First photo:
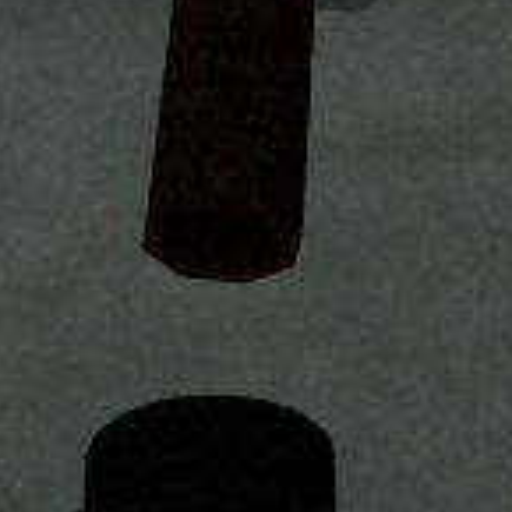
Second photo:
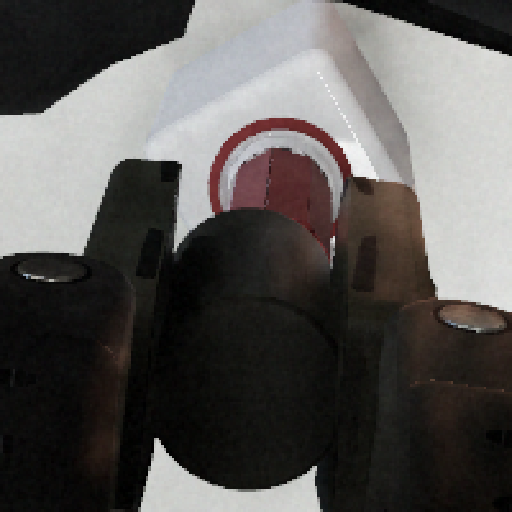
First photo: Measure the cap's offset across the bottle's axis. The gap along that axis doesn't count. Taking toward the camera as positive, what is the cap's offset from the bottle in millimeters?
4.0 mm
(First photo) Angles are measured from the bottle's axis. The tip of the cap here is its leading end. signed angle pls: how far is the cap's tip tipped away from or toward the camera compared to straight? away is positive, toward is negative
+2°
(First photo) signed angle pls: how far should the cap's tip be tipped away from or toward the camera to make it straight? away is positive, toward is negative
-2°
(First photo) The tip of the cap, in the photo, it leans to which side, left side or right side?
left
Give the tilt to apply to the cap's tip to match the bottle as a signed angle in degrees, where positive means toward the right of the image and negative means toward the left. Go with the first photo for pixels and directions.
+4°
